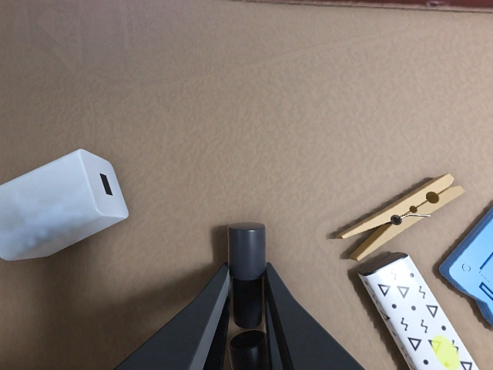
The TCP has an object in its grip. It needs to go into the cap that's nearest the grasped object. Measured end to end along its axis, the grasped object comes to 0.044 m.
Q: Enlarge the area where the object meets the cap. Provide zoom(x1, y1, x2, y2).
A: zoom(170, 170, 370, 370)
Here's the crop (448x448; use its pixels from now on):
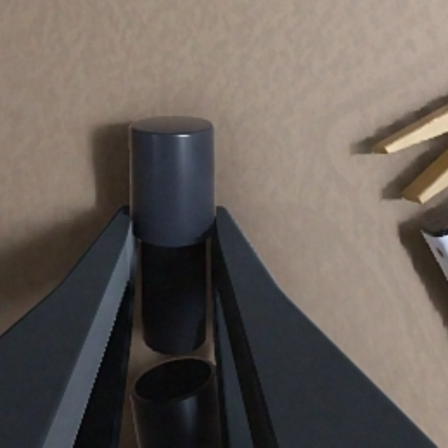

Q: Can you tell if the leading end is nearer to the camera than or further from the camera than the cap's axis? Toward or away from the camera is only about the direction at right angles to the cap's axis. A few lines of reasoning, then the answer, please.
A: Leading end at (174, 332), cap at (173, 378)
Gap along the axis ≈ 6.9 mm
Pushed straight in, it lands at (181, 369)
Its miss has a component of 6.1 px further from the camera
Scale that way ≈ 2.33 px/mm
Offset = 6.1 / 2.33 = 2.6 mm
Answer: further

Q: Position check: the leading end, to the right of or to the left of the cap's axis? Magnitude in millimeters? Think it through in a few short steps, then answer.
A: Leading end at (174, 332), cap at (173, 378)
Gap along the axis ≈ 6.9 mm
Pushed straight in, it lands at (181, 369)
Its miss has a component of 9.3 px to the right
Scale that way ≈ 5.01 px/mm
Offset = 9.3 / 5.01 = 1.9 mm
Answer: right, 1.9 mm

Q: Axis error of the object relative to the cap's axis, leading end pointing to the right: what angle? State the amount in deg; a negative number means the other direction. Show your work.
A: Leading end at (174, 332)
30 mm back along its center line: (172, 189)
If it were straight, that would be at (147, 184)
The difference has a component of 23.0 px to the right
At about 4.67 px/mm, that's 23.0 / 4.67 = 4.9 mm
Its rear end leans asin(4.9 / 30) = 9° that way, so its leading end points to the left
Answer: -9

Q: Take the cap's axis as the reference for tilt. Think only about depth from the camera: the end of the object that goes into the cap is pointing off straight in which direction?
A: Away from the camera

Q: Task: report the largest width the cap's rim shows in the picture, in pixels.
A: 79 px

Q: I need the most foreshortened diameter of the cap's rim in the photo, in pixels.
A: 37 px

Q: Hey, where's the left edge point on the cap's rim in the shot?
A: (134, 388)

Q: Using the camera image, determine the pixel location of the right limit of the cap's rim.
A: (211, 367)

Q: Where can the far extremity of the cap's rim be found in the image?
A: (170, 361)

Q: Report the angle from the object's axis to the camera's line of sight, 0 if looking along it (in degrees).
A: 56°
